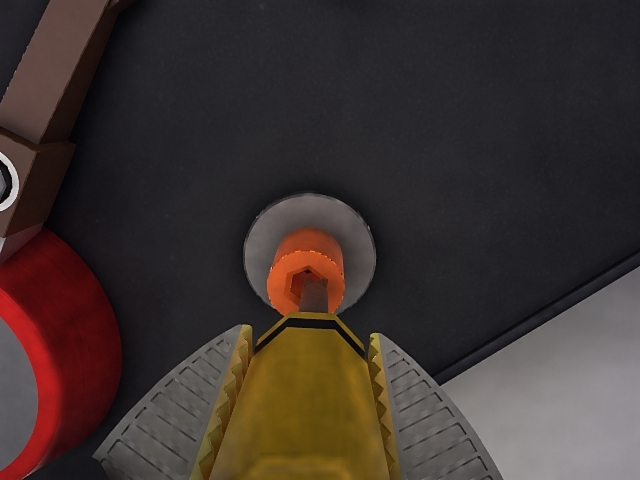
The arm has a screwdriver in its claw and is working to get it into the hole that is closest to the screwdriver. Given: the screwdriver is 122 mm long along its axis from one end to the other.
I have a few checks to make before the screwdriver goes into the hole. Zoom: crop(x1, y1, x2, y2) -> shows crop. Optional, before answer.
crop(250, 220, 370, 340)
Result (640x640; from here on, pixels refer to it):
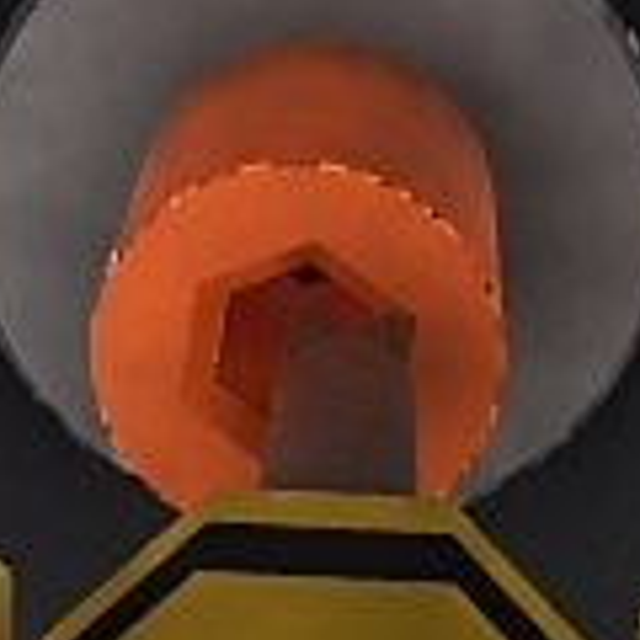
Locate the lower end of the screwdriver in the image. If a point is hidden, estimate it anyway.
(348,360)
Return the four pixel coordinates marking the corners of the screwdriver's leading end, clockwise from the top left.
(294,302), (407,308), (401,417), (289,412)
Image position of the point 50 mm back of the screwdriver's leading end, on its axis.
(328,630)
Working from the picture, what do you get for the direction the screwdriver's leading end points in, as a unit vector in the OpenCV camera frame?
[0.01, -0.17, 0.99]
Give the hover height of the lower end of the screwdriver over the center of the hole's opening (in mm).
2.0 mm
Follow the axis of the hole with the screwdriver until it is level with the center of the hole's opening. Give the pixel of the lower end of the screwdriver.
(349,349)
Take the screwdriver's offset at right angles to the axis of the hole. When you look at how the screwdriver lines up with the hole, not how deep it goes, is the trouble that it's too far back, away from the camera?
No
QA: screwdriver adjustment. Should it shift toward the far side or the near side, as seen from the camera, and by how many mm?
Far side, 1.2 mm
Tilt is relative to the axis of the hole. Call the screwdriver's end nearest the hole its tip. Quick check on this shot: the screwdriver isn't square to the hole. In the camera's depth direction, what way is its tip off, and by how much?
Away from the camera, 6°
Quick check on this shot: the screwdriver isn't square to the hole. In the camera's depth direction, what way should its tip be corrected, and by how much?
Toward the camera, 6°
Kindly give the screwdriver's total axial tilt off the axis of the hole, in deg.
6°
